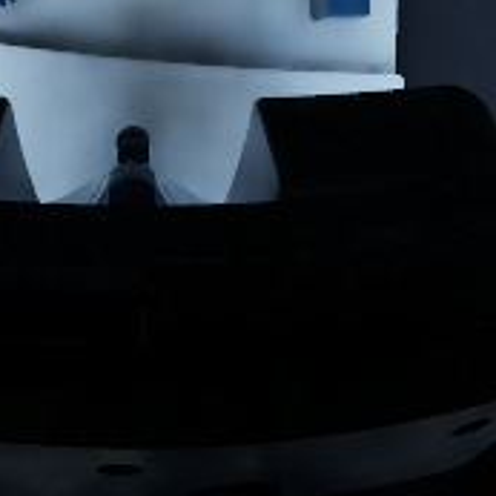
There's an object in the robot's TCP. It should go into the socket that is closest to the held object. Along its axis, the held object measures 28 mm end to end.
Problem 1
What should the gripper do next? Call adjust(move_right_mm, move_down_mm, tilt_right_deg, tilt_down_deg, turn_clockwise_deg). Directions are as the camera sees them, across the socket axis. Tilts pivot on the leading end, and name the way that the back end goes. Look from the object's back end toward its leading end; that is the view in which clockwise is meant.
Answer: adjust(-0.2, -0.2, 1, -23, 0)
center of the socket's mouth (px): x=133, y=142
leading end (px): x=133, y=144
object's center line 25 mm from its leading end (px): x=131, y=194

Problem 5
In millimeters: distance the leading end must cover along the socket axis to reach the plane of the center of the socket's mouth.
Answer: Hard to tell from nearly end-on: probably 0 to 16 mm. A look from the side would help.
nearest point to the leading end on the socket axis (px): x=133, y=143
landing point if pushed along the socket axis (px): x=133, y=143
